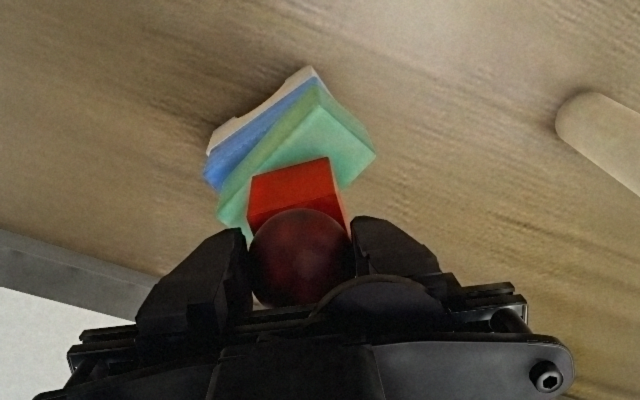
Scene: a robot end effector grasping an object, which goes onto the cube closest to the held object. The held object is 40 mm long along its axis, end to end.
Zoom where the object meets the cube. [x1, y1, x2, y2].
[180, 140, 410, 370]
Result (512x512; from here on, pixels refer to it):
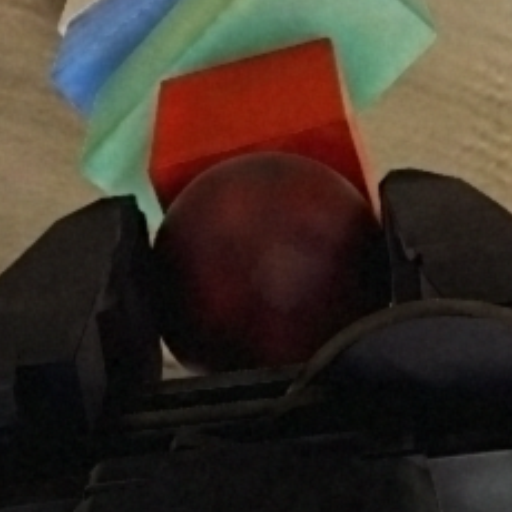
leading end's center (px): (267, 233)
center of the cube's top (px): (272, 228)
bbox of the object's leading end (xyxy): [164, 148, 371, 311]
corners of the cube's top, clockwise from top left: (138, 172), (344, 113), (396, 280), (206, 332)
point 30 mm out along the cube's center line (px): (279, 367)
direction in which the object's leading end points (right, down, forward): [-0.07, -0.55, 0.83]
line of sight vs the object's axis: 38°
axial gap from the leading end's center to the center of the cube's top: 1.6 mm
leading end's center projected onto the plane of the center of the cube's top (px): (267, 227)
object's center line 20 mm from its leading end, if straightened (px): (272, 322)
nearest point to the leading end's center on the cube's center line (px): (272, 234)
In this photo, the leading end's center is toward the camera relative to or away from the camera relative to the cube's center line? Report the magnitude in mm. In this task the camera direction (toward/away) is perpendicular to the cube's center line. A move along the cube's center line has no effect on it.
toward, 0.1 mm
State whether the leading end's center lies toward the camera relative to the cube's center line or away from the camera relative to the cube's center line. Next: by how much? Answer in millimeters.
toward, 0.1 mm
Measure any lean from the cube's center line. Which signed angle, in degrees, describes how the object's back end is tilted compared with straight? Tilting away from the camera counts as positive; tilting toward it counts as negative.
+5°
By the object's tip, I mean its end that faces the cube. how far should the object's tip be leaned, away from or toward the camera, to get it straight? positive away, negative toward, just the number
+5°
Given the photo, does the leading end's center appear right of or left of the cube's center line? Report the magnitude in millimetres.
left, 0.6 mm
